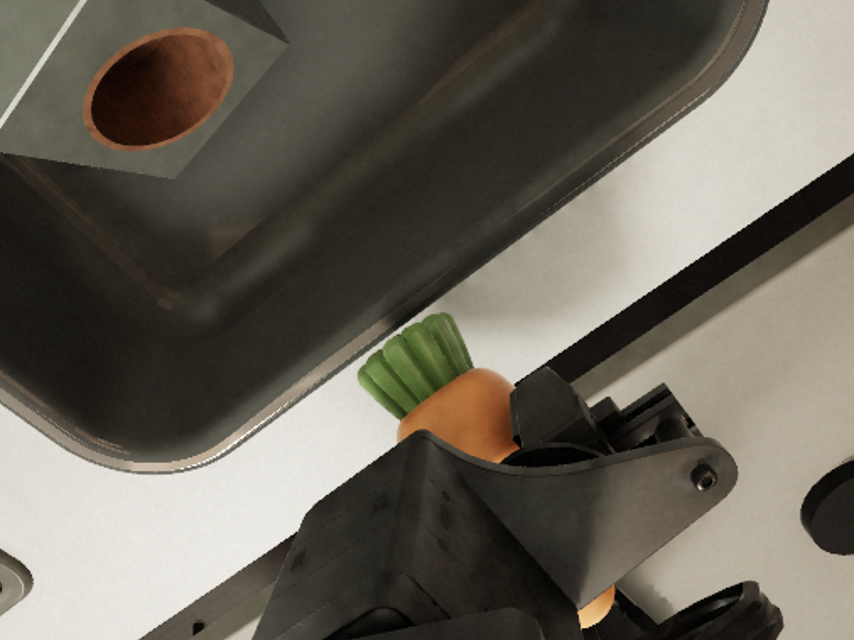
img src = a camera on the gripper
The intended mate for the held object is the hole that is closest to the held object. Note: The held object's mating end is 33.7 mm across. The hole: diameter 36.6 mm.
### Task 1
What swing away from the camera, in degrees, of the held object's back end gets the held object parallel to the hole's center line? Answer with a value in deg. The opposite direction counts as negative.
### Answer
0
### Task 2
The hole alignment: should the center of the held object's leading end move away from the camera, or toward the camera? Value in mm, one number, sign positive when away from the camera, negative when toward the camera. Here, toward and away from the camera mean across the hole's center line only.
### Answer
-21.2
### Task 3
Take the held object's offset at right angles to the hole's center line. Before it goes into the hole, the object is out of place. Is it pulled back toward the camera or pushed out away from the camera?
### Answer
Pushed out
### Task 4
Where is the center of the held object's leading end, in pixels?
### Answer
(394, 335)
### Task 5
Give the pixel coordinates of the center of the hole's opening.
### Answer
(162, 94)
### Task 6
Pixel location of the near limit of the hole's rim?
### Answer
(128, 52)
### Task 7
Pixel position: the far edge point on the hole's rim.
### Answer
(190, 128)
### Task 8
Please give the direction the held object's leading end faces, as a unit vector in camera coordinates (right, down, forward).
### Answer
[-0.58, -0.81, 0.10]
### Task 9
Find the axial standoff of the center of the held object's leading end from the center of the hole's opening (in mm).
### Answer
81.0
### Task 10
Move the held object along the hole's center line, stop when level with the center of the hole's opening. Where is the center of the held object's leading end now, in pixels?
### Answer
(230, 108)
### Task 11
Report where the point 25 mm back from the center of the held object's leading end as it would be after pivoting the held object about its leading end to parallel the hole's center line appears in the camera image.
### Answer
(448, 409)
